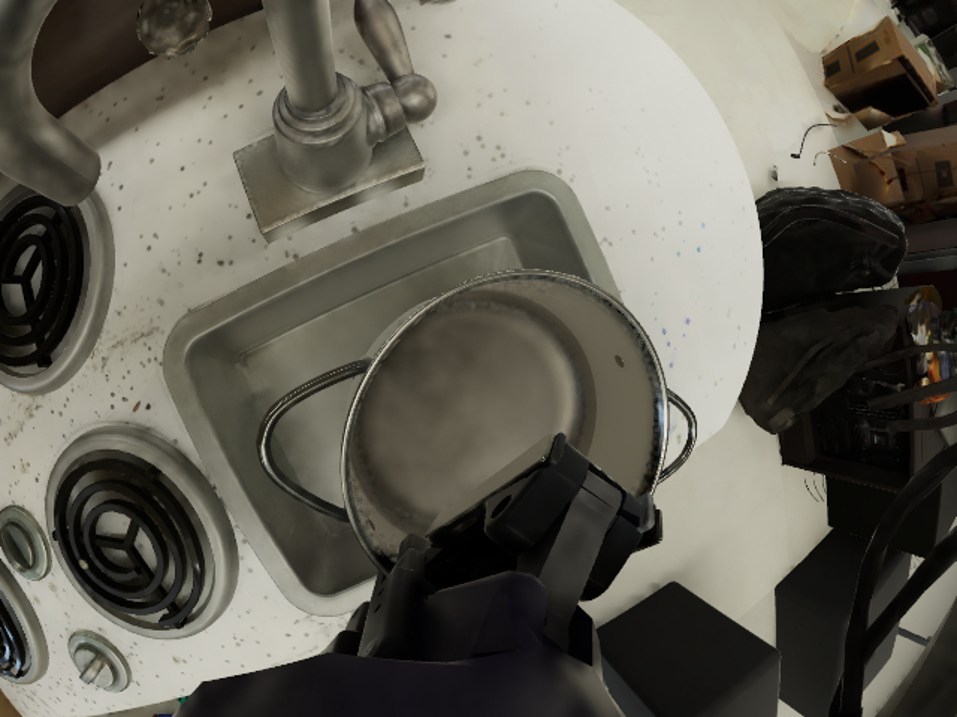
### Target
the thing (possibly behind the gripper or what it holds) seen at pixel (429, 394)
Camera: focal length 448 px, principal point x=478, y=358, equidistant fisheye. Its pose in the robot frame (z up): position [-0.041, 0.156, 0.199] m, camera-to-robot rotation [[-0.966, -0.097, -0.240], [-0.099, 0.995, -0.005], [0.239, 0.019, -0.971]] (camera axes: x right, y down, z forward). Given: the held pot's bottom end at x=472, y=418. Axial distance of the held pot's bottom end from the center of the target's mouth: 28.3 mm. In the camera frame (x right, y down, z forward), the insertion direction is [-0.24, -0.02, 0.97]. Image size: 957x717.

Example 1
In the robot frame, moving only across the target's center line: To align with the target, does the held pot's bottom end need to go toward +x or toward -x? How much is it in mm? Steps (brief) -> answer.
Move to the right ≈ -16.3 mm, along [-0.99, -0.10, 0.00]
Move toward the bottom of the picture ≈ -8.8 mm, along [-0.10, 0.99, 0.00]
x: -16.3 × -0.99 + -8.8 × -0.1 = 17.0 mm
Answer: 17.0 mm +x
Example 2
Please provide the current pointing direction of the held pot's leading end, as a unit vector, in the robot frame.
[0.13, -0.08, -0.99]
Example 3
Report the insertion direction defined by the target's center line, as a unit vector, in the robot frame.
[0.00, 0.00, -1.00]
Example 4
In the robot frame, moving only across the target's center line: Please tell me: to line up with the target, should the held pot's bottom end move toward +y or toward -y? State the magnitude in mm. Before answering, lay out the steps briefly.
Move to the right ≈ -16.3 mm, along [-0.99, -0.10, 0.00]
Move toward the bottom of the picture ≈ -8.8 mm, along [-0.10, 0.99, 0.00]
y: -16.3 × -0.1 + -8.8 × 0.99 = -7.1 mm
Answer: 7.1 mm -y
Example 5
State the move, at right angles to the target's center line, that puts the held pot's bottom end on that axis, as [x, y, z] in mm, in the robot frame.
[17.2, -7.1, 0.0]
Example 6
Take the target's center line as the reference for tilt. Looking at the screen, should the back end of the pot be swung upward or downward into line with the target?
upward
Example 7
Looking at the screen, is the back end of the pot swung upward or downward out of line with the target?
downward
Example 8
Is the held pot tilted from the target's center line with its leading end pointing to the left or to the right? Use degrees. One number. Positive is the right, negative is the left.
-7
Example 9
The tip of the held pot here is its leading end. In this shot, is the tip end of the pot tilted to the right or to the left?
It's tilted to the left.
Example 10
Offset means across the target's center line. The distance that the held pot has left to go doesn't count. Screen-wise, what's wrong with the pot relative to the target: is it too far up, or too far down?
It's too far down on the screen.
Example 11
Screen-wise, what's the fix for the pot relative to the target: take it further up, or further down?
Take it further up on the screen.
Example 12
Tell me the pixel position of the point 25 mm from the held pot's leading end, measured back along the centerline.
x=492, y=432
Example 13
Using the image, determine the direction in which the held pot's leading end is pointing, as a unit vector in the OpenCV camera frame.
[-0.36, -0.11, 0.93]
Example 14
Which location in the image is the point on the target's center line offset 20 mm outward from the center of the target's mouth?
x=434, y=398
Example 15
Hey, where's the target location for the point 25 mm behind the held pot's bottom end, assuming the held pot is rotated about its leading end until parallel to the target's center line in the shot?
x=485, y=427
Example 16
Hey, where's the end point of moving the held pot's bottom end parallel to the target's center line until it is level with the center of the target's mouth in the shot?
x=460, y=410
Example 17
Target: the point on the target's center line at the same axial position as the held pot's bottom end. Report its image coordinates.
x=437, y=400
